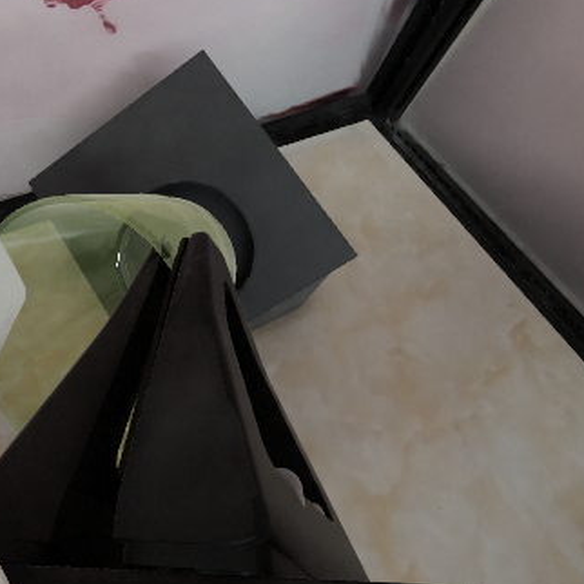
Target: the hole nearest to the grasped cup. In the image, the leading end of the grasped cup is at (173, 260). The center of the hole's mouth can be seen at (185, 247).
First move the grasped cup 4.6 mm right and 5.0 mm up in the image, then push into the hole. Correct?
Not yet. Tilt the grasped cup's tail end 9.4° right and 3.9° up in the image, pivoting on its leading end. Then make that move, and slide it straight in.

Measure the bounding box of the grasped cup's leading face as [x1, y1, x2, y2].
[117, 197, 236, 324]

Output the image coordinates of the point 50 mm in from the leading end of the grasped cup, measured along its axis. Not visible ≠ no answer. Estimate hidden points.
(128, 292)

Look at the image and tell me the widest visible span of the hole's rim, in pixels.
137 px

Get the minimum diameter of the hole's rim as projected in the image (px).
128 px

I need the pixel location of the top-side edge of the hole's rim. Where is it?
(185, 180)

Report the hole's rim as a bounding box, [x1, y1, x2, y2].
[122, 181, 254, 314]

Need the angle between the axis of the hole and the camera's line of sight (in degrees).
13.4°

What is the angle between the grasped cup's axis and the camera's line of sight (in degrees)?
25.2°

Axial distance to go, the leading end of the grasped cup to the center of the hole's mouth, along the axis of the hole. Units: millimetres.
Can't tell exactly from nearly end-on: about 0 to 19 mm. A side view would settle it.

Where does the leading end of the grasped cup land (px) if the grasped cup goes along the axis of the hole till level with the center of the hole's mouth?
(176, 257)
